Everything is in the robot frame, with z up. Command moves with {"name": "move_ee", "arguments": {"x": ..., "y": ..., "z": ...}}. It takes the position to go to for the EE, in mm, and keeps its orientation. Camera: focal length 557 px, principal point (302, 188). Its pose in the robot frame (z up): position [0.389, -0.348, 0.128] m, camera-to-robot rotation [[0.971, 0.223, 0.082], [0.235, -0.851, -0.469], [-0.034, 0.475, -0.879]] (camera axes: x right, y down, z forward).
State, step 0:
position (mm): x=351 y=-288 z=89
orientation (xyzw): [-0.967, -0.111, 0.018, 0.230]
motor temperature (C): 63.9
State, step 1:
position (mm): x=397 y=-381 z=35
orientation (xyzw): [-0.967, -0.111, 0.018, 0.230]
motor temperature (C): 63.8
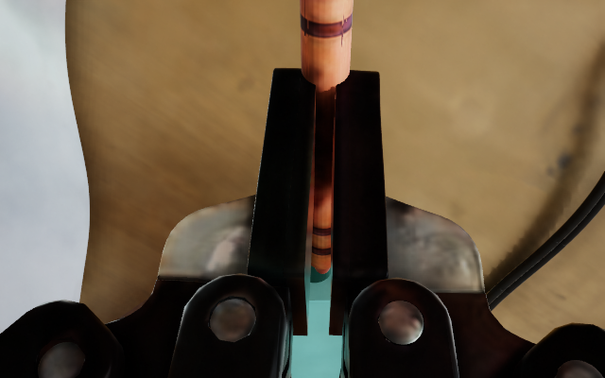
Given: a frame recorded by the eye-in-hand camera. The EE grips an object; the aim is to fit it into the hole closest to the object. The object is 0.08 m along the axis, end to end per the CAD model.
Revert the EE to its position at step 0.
{"name": "move_ee", "arguments": {"x": 351, "y": -288, "z": 89}}
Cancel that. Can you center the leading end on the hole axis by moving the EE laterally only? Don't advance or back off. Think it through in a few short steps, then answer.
Now at x=397 y=-381 z=35
Move by x=-2 y=0 z=-2
x: 397 - 2 = 395
y: -381 + 0 = -381
z: 35 - 2 = 33
Answer: {"name": "move_ee", "arguments": {"x": 395, "y": -381, "z": 33}}
